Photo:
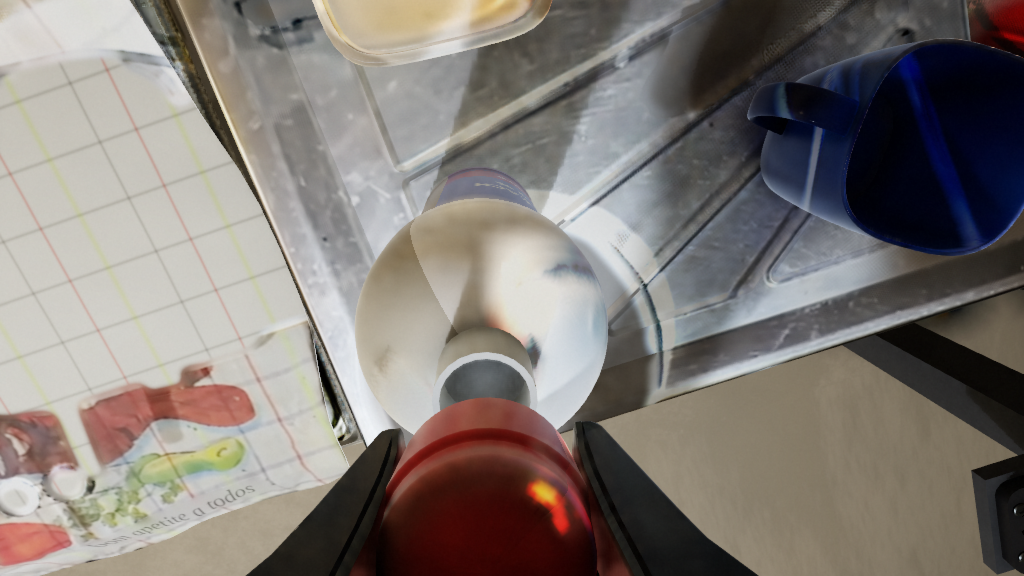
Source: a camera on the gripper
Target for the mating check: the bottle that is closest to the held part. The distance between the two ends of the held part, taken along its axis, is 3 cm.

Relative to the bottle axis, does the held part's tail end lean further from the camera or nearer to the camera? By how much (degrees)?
15 degrees nearer
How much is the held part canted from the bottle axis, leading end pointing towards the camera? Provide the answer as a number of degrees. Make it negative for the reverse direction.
-15
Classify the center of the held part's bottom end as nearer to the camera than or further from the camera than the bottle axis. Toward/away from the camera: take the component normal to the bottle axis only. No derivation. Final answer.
Nearer
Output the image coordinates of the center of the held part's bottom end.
(487, 483)
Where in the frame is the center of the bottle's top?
(485, 401)
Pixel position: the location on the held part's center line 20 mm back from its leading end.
(487, 535)
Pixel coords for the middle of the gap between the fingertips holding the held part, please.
(486, 461)
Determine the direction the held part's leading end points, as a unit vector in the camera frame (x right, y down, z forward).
[-0.04, -0.01, 1.00]
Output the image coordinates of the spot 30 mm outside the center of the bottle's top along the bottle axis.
(487, 483)
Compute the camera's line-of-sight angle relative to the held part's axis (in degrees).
18
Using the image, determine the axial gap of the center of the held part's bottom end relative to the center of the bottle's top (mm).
32.7
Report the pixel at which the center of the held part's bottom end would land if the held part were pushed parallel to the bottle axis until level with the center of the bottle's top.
(484, 393)
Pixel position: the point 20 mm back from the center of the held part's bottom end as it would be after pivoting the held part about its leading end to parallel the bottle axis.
(489, 572)
